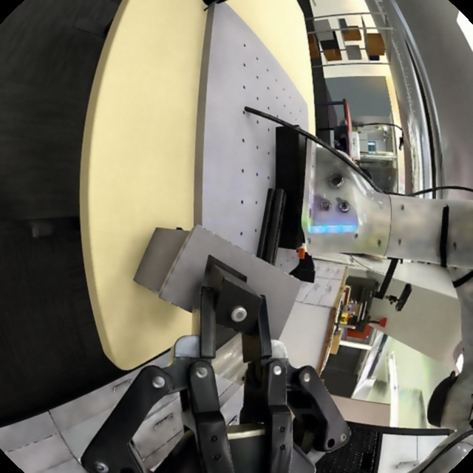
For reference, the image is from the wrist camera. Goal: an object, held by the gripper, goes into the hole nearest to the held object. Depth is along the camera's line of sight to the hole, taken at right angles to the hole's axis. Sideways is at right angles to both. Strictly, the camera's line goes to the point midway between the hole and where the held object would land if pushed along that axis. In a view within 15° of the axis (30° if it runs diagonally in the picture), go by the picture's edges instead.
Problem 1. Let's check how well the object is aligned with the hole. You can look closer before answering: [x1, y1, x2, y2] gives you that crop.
[150, 240, 280, 370]
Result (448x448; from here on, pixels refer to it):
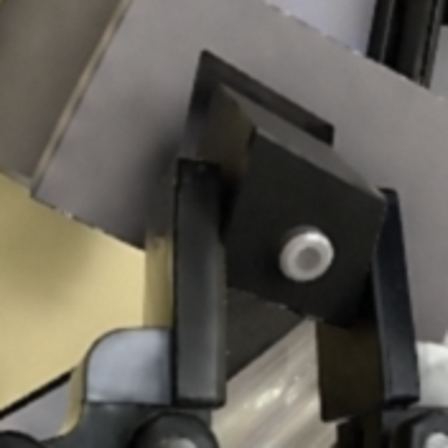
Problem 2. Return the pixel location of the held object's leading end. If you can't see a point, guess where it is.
[261, 177]
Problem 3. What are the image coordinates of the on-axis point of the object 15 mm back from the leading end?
[287, 212]
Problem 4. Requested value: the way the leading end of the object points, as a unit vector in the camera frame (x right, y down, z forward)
[-0.32, -0.14, 0.94]
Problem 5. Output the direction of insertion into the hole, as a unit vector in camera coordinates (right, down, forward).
[-0.34, 0.14, 0.93]
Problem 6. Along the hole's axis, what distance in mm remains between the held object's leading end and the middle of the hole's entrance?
6.4 mm
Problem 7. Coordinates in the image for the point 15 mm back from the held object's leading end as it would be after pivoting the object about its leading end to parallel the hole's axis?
[289, 187]
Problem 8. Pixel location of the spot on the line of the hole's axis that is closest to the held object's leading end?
[269, 168]
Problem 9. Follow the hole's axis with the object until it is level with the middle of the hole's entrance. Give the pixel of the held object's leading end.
[251, 174]
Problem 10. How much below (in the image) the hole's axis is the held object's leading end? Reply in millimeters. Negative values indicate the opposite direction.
2.0
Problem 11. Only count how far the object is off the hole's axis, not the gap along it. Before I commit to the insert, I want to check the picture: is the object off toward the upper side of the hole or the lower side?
It's off toward the lower side in the picture.
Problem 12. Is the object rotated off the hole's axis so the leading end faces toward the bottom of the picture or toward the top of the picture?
Up
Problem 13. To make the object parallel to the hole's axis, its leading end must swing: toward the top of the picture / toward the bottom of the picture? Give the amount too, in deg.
15 deg down
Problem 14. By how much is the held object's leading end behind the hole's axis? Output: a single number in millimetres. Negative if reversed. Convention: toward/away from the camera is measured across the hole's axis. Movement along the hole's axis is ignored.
-0.8
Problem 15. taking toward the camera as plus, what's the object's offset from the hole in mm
+0.8 mm
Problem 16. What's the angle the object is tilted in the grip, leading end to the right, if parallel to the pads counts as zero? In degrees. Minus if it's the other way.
-1
